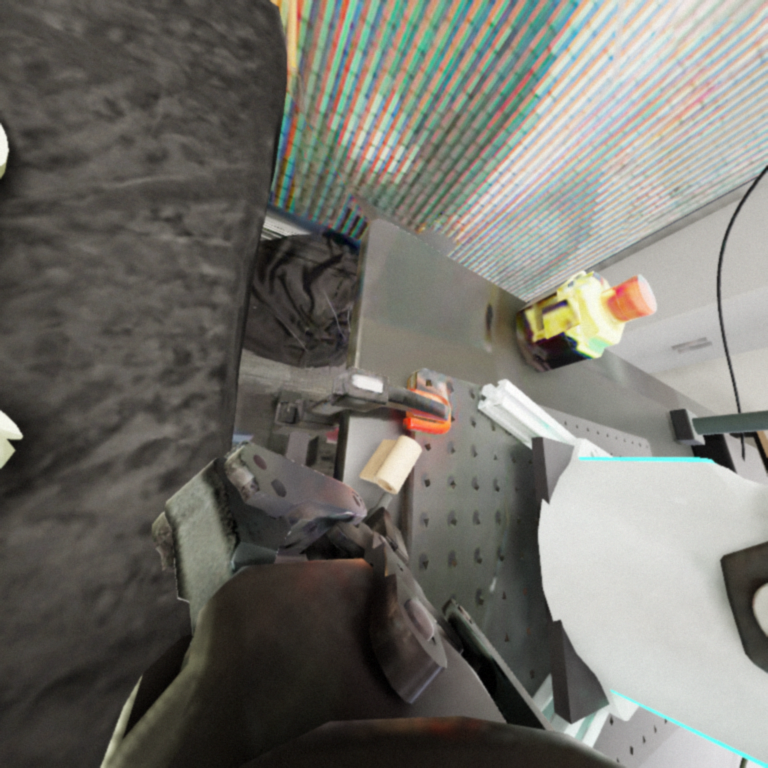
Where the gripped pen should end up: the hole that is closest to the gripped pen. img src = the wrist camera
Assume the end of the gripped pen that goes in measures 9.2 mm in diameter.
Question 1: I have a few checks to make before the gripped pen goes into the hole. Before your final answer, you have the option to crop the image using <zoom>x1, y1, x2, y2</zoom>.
<zoom>350, 430, 450, 530</zoom>
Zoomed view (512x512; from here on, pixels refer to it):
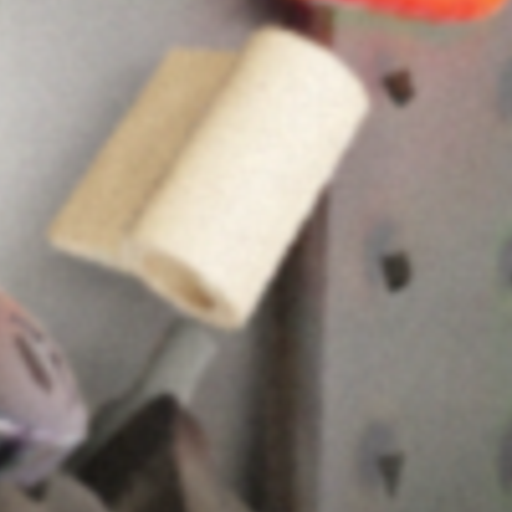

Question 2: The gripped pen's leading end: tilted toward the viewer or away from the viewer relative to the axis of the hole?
away

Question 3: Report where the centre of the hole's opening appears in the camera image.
(178, 283)

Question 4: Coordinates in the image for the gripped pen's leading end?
(192, 333)

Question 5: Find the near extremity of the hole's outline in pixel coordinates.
(184, 273)

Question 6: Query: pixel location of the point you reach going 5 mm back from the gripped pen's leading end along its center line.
(171, 371)

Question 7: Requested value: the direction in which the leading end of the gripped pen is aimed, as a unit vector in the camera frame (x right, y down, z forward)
[0.50, -0.61, 0.61]

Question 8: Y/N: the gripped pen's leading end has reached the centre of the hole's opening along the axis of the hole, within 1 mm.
no

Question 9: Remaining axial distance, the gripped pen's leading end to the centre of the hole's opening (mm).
4.3 mm

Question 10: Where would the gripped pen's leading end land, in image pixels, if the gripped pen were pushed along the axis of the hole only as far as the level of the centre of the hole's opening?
(211, 301)

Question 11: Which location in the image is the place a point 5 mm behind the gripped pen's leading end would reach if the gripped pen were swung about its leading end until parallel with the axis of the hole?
(170, 372)
